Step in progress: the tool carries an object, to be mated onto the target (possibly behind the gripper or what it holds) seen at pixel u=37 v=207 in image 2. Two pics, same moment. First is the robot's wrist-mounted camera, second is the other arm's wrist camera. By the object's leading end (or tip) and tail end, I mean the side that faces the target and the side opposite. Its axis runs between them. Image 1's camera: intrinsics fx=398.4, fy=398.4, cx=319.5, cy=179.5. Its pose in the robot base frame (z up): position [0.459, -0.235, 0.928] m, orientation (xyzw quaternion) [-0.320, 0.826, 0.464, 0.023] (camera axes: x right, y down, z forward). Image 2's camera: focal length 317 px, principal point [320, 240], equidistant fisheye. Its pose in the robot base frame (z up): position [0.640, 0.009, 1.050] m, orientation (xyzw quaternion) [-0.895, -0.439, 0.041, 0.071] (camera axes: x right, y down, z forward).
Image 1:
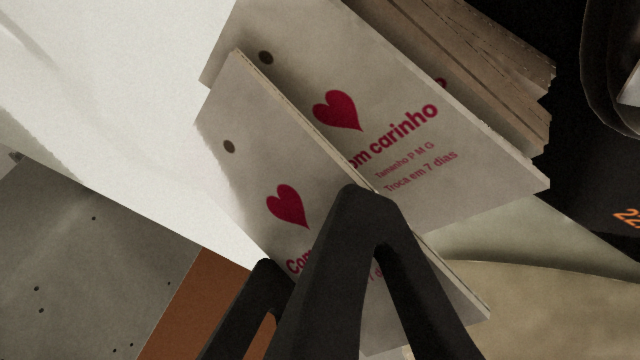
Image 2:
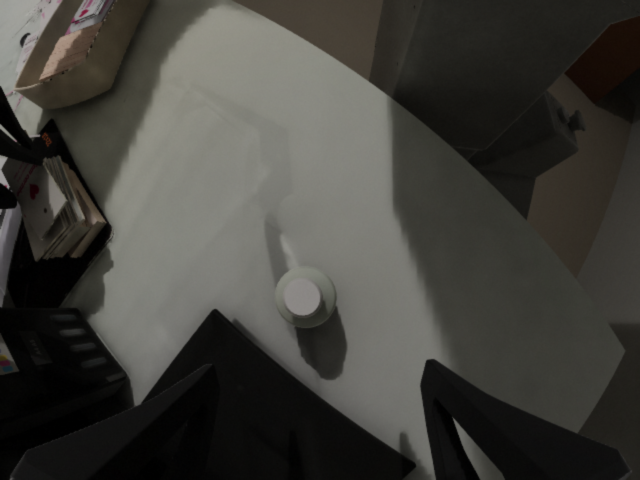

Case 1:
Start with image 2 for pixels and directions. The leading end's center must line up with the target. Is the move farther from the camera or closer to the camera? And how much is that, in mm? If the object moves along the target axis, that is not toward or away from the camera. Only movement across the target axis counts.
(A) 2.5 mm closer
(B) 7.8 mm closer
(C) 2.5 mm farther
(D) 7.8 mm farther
D

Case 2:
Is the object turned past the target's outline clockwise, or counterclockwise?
counterclockwise

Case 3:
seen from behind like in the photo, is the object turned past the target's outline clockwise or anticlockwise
anticlockwise

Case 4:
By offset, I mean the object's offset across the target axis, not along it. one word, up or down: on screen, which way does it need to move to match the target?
down

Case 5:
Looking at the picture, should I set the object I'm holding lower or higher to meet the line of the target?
lower

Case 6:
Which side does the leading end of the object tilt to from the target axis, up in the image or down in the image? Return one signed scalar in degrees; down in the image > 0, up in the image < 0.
-17.0

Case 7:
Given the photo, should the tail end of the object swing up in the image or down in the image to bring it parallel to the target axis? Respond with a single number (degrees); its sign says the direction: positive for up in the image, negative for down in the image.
17.0

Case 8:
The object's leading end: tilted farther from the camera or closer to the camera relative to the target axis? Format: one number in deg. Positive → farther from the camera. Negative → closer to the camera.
9.7

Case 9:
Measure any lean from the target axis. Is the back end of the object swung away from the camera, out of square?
No
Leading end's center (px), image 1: [314, 221]
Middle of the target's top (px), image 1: [362, 130]
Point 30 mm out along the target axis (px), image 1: [326, 219]
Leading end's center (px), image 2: [31, 184]
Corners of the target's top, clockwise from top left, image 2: [43, 158], [64, 228], [35, 261], [16, 190]
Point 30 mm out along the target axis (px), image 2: [14, 199]
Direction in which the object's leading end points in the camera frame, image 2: [-0.07, -0.17, 0.98]
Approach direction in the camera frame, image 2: [0.01, 0.16, 0.99]
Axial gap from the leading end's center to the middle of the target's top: 21.2 mm
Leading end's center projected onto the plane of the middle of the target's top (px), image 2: [47, 190]
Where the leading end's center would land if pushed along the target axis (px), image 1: [337, 166]

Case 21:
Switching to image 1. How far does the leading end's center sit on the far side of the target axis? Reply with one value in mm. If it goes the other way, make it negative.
19.2

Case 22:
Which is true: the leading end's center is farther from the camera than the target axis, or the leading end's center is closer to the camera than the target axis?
Farther
